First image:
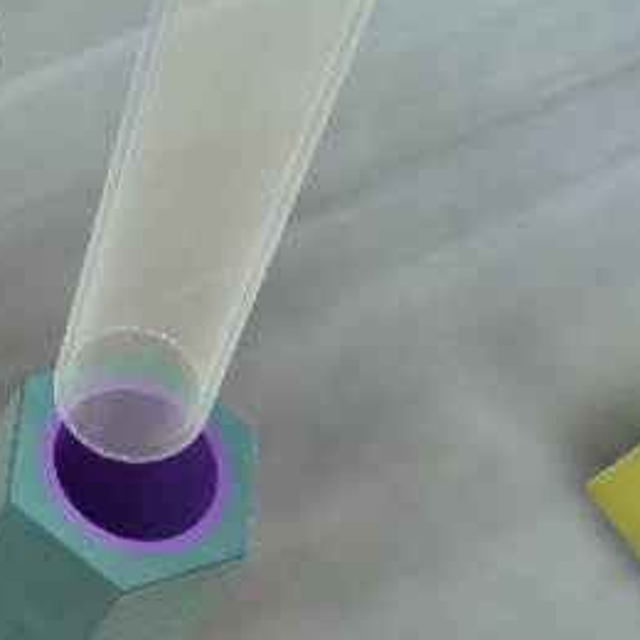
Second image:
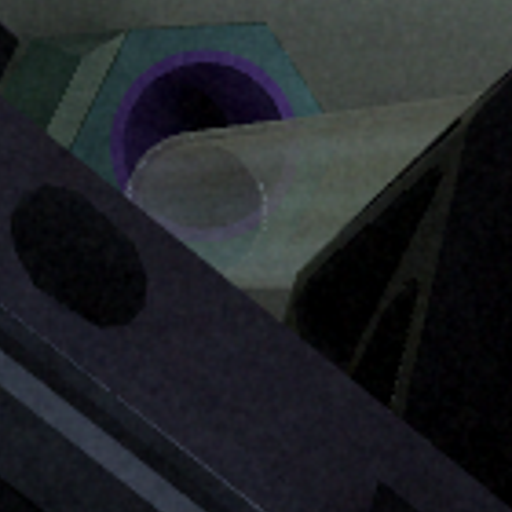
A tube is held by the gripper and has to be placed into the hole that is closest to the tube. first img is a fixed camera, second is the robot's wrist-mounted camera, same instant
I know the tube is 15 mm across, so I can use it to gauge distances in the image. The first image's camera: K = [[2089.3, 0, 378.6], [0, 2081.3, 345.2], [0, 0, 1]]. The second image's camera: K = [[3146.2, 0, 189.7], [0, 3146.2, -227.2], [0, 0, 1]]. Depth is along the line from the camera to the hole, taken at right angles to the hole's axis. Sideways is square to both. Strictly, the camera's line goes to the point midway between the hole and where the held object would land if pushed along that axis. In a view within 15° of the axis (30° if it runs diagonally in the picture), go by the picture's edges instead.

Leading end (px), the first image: [132, 393]
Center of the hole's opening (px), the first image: [136, 464]
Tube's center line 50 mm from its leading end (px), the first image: [228, 102]
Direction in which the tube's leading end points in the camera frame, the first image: [-0.25, 0.46, 0.85]
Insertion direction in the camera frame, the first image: [-0.39, 0.51, 0.77]
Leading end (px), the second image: [196, 209]
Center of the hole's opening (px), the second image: [205, 145]
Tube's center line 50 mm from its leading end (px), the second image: [370, 197]
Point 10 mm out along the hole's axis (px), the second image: [217, 142]
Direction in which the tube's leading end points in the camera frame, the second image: [-0.28, 0.15, 0.95]
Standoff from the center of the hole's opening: 3 mm
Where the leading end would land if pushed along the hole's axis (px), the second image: [193, 209]
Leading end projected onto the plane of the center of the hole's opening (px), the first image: [124, 405]

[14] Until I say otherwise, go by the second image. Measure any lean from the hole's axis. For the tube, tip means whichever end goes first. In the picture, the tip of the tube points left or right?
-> left

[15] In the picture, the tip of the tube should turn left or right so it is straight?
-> right

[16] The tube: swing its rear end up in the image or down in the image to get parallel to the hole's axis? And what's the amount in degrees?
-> Down, 1°

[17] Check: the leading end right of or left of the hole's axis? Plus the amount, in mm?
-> Left, 1 mm

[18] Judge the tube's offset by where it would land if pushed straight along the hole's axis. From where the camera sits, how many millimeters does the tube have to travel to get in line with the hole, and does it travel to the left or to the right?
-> 1 mm, to the right

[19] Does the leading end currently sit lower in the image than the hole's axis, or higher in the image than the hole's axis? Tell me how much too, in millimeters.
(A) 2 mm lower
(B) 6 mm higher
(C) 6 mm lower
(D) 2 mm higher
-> C

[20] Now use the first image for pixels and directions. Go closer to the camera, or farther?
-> Closer.

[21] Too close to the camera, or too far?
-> Too far.
